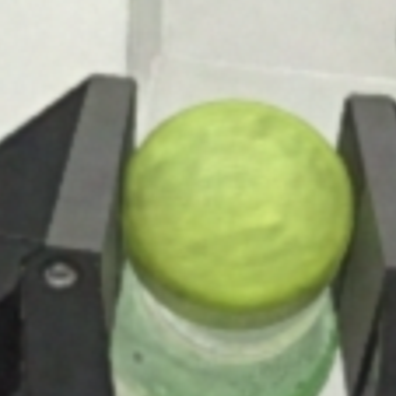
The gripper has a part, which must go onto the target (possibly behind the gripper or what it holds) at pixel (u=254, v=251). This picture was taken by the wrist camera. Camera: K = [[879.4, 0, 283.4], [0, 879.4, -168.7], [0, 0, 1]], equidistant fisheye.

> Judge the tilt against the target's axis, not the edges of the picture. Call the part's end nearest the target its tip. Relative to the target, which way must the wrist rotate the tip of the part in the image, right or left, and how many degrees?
Left, 10 degrees
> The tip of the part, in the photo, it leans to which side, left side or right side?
right
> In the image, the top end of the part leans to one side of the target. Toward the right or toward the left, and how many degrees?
Toward the left, 10°
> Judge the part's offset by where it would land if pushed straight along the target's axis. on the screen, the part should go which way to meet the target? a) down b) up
b
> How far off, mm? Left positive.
6.5 mm
